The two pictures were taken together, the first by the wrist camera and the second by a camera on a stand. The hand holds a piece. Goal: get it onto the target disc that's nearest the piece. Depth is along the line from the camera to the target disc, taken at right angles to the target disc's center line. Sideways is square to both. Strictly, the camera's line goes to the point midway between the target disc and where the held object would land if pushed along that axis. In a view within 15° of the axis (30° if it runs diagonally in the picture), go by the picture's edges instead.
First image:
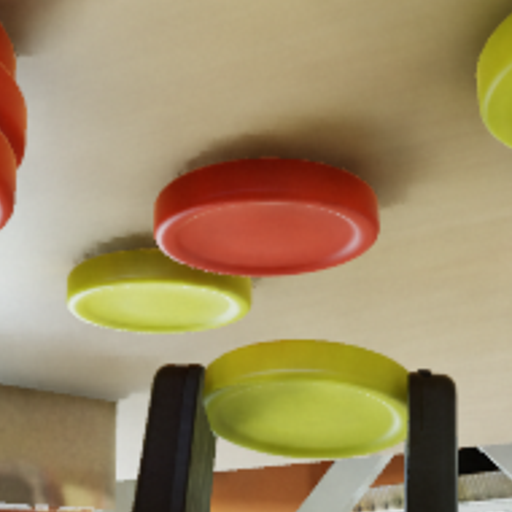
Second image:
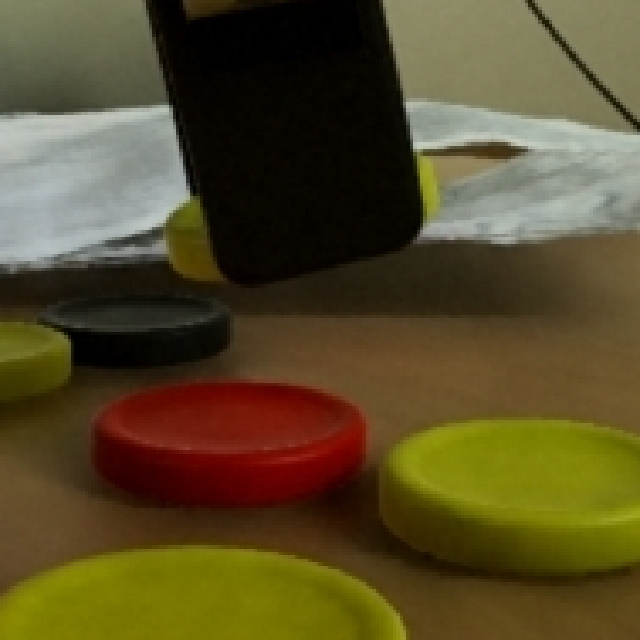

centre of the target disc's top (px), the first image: (268, 242)
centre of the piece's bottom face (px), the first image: (309, 386)
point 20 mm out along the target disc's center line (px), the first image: (271, 380)
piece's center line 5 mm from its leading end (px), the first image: (307, 418)
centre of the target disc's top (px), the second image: (229, 413)
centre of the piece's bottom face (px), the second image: (305, 236)
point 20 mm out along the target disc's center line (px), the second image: (227, 236)
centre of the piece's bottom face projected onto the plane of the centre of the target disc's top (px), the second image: (305, 399)
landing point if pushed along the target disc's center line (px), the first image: (304, 263)
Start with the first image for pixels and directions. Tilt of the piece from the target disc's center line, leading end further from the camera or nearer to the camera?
further
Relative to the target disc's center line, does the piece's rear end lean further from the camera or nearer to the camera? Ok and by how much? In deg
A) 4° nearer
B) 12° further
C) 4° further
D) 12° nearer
D
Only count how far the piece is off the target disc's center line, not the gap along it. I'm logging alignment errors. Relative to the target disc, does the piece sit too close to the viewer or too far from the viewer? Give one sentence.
It sits too far from the viewer.
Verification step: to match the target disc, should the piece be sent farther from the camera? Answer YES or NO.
NO
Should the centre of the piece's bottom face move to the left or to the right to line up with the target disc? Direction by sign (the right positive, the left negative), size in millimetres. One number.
-5.3
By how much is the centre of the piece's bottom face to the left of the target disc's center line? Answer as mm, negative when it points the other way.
-5.3
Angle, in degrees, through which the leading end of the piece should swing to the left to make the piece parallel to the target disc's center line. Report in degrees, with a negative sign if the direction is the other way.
5
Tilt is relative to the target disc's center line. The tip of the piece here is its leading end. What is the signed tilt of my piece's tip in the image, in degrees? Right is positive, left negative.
5°
